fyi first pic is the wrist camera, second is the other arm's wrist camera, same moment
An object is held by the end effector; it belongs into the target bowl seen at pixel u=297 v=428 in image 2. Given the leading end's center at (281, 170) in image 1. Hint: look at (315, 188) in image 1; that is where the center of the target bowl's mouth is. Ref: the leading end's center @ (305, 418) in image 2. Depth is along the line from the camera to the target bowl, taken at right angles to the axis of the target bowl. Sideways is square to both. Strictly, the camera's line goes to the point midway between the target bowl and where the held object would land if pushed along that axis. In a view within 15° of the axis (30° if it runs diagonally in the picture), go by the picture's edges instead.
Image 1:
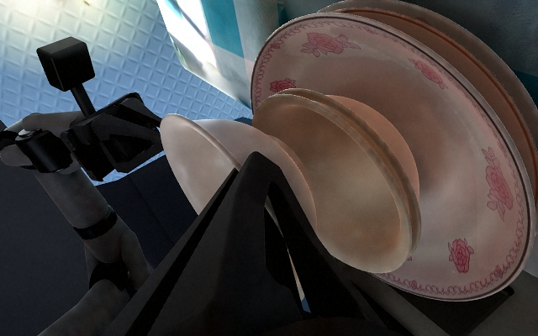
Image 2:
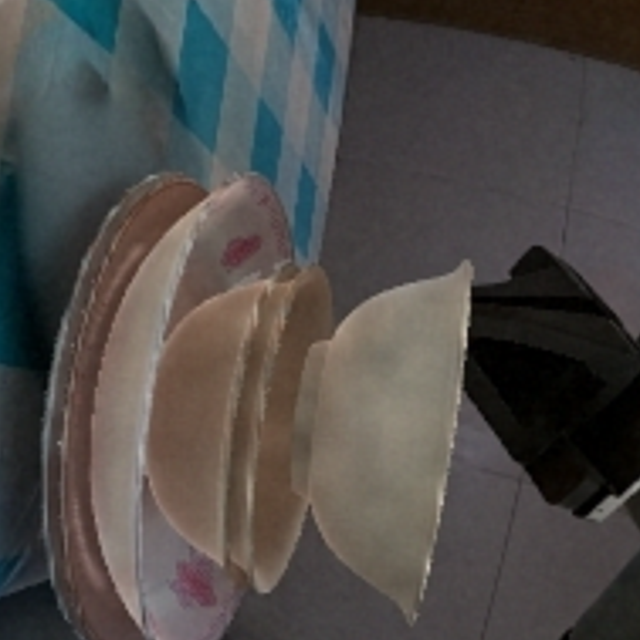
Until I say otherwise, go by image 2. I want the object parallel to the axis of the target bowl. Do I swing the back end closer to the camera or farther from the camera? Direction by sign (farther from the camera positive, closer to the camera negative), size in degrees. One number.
-2.6
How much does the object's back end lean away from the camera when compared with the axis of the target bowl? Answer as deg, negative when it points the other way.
2.6
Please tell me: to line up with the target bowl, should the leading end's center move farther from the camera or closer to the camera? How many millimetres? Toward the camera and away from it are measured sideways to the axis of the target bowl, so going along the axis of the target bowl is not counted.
Farther, 21.5 mm
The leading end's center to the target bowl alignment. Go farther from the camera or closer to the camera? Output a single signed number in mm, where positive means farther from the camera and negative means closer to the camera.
21.5
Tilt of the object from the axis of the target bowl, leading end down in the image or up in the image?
Down
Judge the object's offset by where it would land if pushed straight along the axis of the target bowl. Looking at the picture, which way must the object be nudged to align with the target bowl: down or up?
Down
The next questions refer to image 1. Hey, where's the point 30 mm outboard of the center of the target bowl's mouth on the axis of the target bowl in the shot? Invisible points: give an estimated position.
(276, 220)
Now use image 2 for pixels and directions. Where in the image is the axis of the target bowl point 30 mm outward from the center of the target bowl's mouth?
(384, 446)
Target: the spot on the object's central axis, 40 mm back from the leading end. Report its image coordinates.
(433, 441)
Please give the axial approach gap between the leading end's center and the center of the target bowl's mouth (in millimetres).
6.2 mm
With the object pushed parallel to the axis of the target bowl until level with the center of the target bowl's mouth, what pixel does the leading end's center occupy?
(286, 414)
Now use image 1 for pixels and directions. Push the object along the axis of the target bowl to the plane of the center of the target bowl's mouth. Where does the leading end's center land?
(289, 165)
